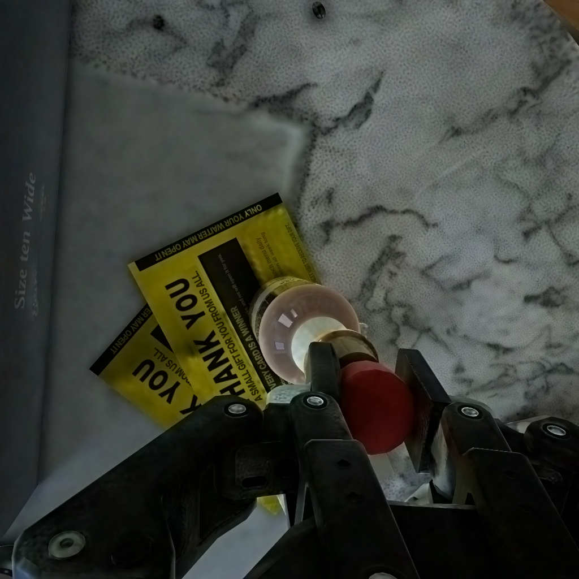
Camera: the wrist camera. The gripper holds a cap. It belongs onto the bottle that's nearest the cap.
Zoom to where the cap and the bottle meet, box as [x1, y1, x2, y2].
[290, 300, 450, 460]
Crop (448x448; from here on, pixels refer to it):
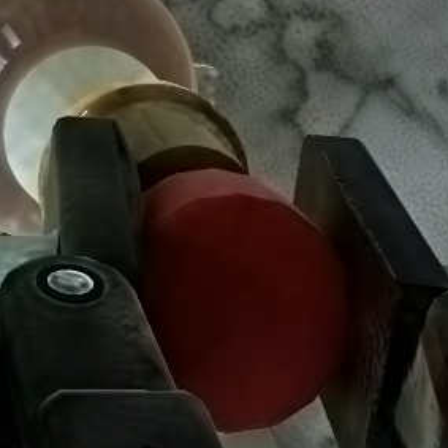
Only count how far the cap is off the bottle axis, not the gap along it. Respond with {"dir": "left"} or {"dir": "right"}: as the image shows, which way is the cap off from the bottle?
{"dir": "right"}
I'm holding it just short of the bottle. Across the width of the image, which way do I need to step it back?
To the left.
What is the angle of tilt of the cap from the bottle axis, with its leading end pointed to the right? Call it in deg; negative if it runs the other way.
5.9
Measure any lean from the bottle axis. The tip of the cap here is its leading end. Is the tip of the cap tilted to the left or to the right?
The tip is tilted to the right.
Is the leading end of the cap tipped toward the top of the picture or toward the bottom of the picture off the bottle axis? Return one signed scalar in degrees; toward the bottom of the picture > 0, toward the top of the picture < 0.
0.7
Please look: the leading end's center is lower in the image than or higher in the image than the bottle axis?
Lower
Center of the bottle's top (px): [186, 225]
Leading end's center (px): [208, 275]
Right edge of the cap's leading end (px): [316, 274]
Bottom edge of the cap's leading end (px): [207, 383]
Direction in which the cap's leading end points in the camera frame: [-0.03, -0.06, 1.00]
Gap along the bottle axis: 0.0051 m
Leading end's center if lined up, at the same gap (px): [198, 236]
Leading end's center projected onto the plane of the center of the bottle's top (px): [195, 263]
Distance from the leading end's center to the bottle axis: 0.0045 m
